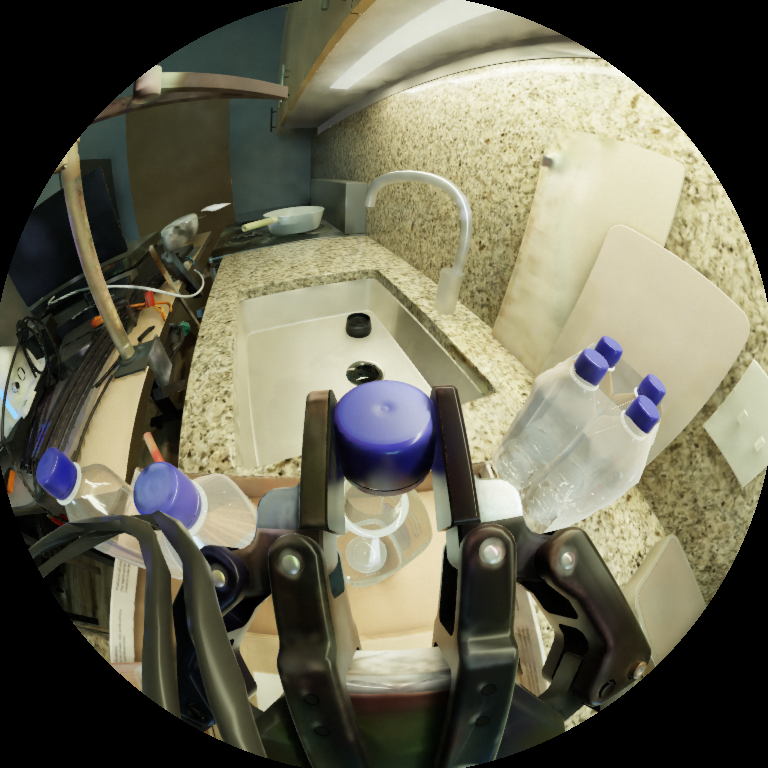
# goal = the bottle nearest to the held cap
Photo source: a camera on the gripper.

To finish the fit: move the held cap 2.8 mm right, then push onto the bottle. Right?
No. That move goes the wrong way. Tilt the held cap's rear end 6 degrees right and 7 degrees closer to the camera, pivoting on its bottom. Shift the held cap 2.8 mm left. Then slide it straight on.
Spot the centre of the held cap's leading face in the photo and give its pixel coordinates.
[386, 458]
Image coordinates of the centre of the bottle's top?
[374, 487]
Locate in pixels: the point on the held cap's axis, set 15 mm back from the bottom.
[385, 426]
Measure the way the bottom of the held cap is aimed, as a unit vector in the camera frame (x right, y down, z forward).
[0.02, 0.79, 0.61]
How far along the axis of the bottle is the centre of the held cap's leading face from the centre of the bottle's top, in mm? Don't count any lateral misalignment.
24.3 mm
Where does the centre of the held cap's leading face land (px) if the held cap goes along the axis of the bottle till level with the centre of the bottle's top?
[381, 487]
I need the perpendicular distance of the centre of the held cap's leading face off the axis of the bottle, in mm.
2.8
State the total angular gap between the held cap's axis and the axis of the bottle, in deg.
9
